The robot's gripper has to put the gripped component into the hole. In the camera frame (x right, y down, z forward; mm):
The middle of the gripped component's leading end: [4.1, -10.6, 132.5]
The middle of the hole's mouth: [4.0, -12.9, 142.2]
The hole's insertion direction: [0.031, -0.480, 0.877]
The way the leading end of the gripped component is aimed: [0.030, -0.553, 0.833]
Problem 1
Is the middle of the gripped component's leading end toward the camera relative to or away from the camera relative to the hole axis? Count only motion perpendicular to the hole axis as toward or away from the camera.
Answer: toward
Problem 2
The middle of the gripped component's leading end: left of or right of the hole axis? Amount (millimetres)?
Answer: right, 0.4 mm
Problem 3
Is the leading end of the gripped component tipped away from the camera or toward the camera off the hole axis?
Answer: toward
